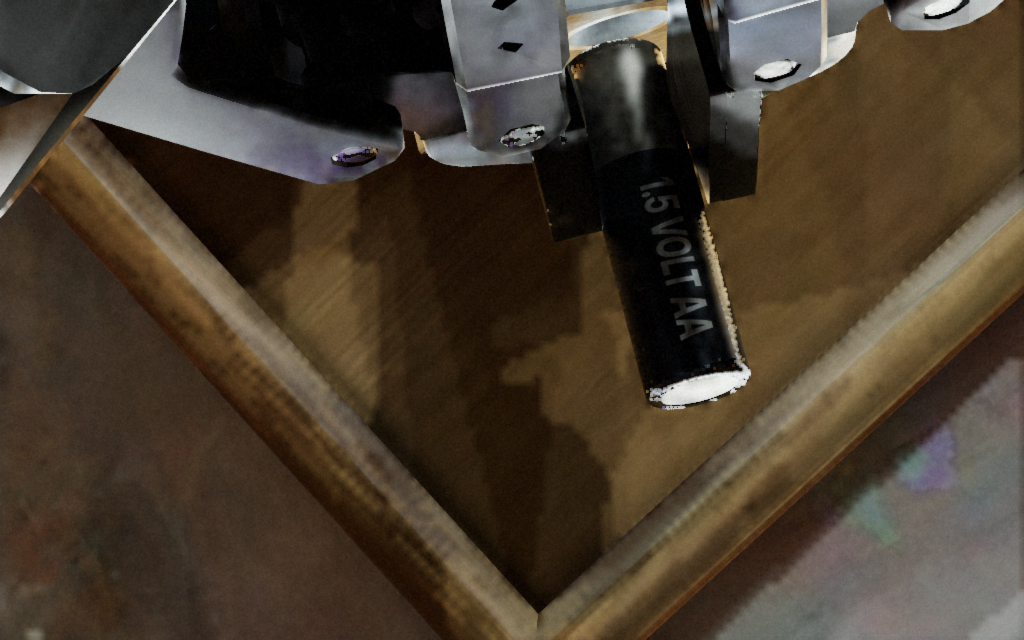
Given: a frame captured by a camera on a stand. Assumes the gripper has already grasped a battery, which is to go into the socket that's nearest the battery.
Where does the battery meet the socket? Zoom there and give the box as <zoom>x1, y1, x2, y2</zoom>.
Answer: <zoom>460, 0, 1010, 550</zoom>
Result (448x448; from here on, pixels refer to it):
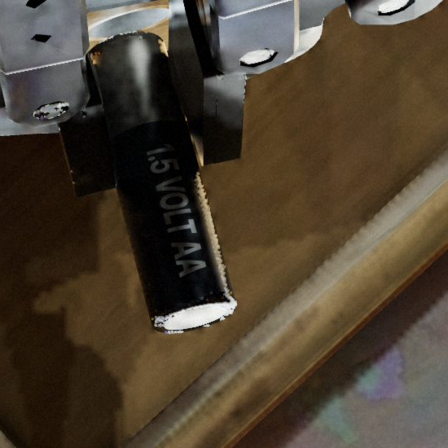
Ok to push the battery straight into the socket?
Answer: Not yet. Tilt the battery's back end 15° away from the camera, pivoting on its leading end. Shift the battery 0.0021 m right. Then guide it straight in.
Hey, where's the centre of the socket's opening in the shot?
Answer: (128, 23)
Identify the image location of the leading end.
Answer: (121, 44)
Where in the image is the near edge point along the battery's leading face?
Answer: (116, 26)
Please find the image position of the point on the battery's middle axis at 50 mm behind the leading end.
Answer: (194, 316)
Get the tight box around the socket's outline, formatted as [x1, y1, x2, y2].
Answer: [86, 7, 170, 37]
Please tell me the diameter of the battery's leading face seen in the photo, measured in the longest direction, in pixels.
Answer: 80 px
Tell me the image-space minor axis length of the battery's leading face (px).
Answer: 36 px
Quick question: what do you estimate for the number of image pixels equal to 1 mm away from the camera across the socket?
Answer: 1.3
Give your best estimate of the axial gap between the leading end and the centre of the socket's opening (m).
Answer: 0.0031 m
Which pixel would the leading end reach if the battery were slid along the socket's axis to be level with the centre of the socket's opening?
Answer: (116, 27)
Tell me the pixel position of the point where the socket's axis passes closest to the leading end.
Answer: (133, 40)
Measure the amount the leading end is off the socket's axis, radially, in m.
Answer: 0.0022 m
